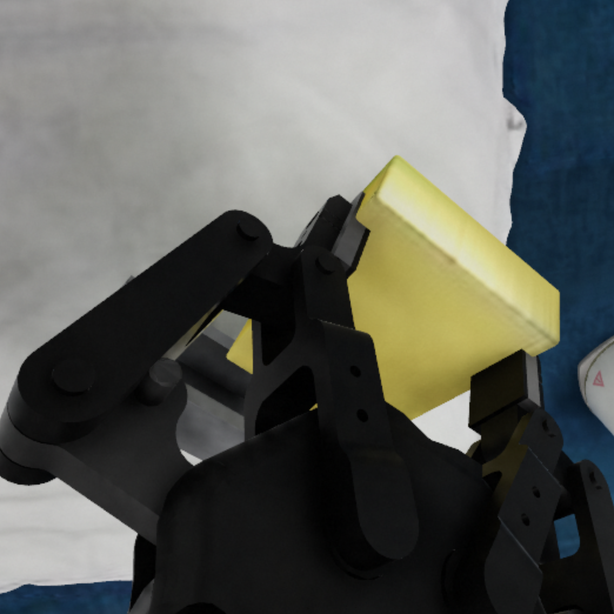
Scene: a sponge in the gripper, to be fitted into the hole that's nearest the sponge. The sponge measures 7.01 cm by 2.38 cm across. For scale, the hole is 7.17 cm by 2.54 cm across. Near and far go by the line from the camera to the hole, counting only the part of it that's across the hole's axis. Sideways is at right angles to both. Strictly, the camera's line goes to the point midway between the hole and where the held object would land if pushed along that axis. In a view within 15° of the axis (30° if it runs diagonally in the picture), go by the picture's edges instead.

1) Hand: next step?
Shift the sponge 22.1 mm toward the top of the picture and 7.9 mm nearer to the camera. Then push it straight in.
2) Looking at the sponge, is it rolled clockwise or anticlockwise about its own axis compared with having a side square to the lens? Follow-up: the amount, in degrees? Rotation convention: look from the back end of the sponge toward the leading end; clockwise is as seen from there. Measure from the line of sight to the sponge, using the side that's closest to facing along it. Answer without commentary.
24° anticlockwise
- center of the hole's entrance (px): [230, 378]
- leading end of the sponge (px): [307, 381]
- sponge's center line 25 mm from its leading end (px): [338, 357]
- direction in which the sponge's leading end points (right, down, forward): [-0.58, 0.47, 0.66]
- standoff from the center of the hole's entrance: 33.9 mm
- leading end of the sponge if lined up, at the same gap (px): [262, 350]
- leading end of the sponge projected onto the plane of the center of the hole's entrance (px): [272, 406]
